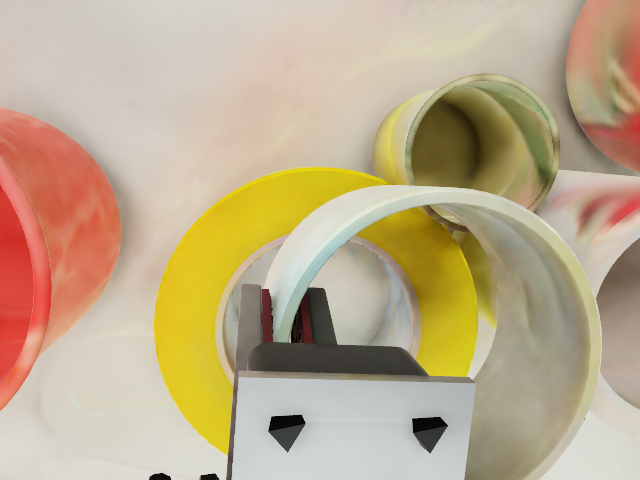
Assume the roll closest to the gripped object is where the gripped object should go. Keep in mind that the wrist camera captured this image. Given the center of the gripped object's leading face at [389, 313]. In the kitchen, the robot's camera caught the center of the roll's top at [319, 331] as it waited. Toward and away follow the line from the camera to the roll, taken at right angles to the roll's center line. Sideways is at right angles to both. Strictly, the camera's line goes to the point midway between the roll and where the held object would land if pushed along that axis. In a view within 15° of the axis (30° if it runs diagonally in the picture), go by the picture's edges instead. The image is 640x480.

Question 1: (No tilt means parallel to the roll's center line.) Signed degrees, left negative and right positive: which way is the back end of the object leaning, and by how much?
+5°
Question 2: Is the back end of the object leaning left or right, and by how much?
Right, 5°
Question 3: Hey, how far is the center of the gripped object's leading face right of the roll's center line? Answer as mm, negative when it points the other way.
27.1
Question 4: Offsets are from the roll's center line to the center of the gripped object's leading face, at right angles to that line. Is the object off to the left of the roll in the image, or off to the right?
It's off to the right.
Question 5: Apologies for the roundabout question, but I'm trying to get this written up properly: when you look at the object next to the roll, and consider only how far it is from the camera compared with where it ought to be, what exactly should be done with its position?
Move it farther from the camera
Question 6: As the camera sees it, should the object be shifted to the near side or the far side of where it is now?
the far side
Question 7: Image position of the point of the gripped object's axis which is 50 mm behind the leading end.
[439, 357]
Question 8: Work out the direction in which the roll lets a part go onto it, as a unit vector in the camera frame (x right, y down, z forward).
[-0.07, -0.17, 0.98]
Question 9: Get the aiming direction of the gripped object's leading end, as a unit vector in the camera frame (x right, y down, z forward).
[-0.15, -0.11, 0.98]
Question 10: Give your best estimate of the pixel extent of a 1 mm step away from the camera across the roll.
2.3
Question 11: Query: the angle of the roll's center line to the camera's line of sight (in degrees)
19°
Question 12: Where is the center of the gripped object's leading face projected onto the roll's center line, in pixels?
[326, 361]
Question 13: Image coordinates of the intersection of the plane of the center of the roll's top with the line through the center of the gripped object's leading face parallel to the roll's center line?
[373, 290]
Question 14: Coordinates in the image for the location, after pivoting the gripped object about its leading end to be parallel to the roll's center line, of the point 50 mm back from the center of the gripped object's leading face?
[425, 368]
